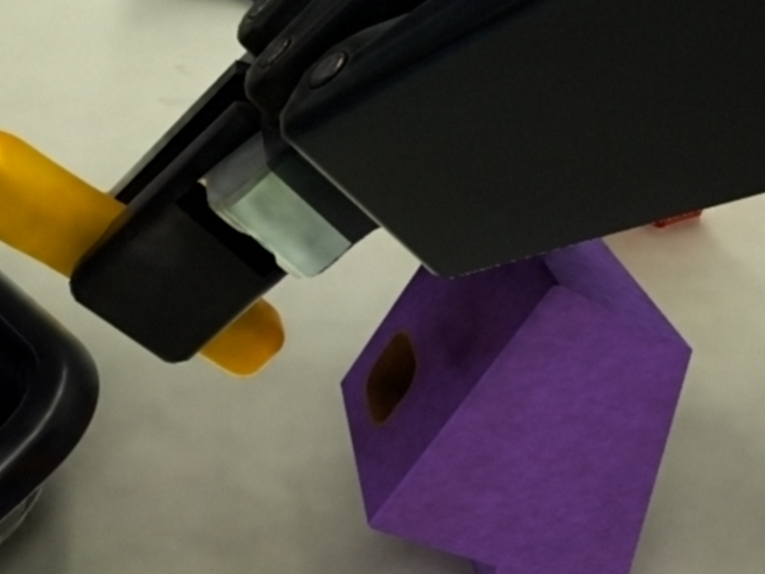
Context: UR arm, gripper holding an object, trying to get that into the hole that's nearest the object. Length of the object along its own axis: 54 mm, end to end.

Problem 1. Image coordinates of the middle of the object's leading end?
(270, 349)
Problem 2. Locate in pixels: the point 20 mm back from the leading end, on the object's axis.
(170, 287)
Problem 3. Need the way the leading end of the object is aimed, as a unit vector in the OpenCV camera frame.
[0.73, 0.50, 0.47]
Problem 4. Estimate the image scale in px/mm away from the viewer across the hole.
2.5
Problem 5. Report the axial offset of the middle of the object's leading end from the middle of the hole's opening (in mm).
21
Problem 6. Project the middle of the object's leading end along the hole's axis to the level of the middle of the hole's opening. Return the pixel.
(374, 389)
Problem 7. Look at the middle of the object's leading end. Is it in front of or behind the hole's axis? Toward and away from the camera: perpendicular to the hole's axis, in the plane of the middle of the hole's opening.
Behind
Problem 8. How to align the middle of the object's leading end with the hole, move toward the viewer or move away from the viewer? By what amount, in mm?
4 mm toward
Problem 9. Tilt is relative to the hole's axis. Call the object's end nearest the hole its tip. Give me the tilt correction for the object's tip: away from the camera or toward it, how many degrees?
Toward the camera, 7°
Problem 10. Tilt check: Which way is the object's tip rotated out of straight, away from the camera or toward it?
The tip is rotated 7° away from the camera.
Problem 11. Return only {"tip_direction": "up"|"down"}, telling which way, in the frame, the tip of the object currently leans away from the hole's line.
{"tip_direction": "down"}
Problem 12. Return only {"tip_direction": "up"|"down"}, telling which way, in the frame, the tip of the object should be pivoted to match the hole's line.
{"tip_direction": "up"}
